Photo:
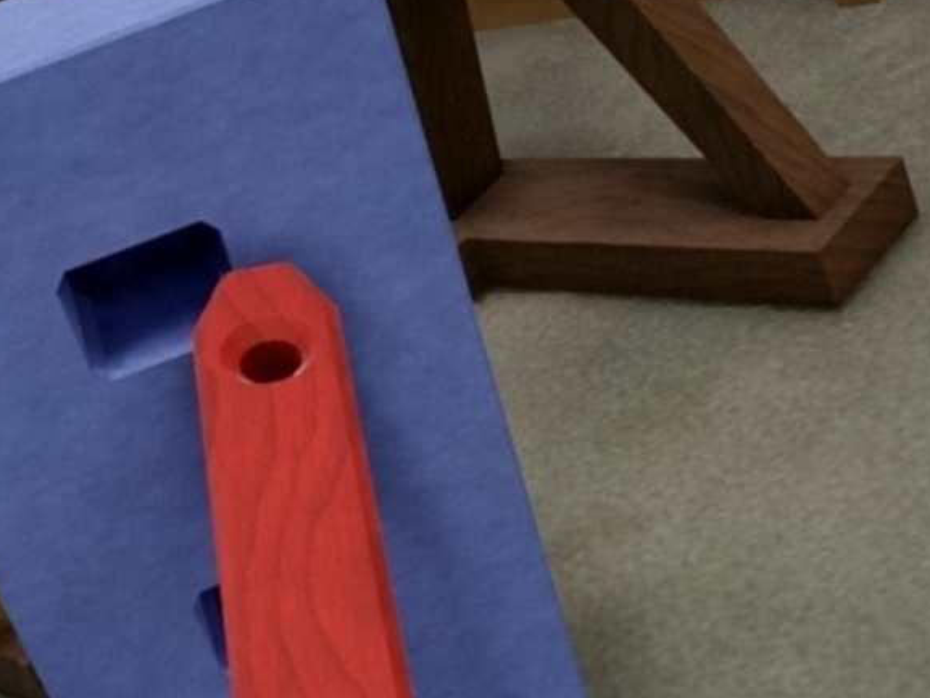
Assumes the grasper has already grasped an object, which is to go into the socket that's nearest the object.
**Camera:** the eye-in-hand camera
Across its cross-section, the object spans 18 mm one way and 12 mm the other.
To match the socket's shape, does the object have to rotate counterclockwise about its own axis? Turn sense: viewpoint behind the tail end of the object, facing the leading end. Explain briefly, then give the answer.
Across its leading end, its midline runs from (222, 303) to (302, 289)
Matched to the socket, that would run from (223, 307) to (301, 285)
So it's rolled about 7° clockwise
Final answer: Yes
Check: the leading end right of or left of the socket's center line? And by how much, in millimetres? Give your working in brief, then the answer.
Leading end at (262, 296), socket at (154, 302)
Gap along the axis ≈ 4.0 mm
Pushed straight in, it lands at (257, 284)
Its miss has a component of 101.8 px right
Scale that way ≈ 7.8 px/mm
Offset = 101.8 / 7.8 = 13.1 mm
Final answer: Right, 13.1 mm
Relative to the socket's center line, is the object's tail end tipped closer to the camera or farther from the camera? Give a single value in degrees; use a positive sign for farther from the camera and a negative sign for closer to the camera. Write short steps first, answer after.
Leading end at (262, 296)
50 mm back along its center line: (307, 589)
If it were straight, that would be at (342, 474)
The difference has a component of 105.8 px farther from the camera
At about 8.03 px/mm, that's 105.8 / 8.03 = 13.2 mm
Its tail end leans asin(13.2 / 50) = 15° that way, so its leading end points closer to the camera
Final answer: 15
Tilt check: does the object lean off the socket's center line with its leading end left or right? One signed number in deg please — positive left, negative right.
-9
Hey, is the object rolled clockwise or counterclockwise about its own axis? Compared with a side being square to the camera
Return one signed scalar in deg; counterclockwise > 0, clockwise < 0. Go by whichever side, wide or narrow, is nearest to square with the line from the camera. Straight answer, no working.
2
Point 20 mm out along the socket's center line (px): (174, 365)
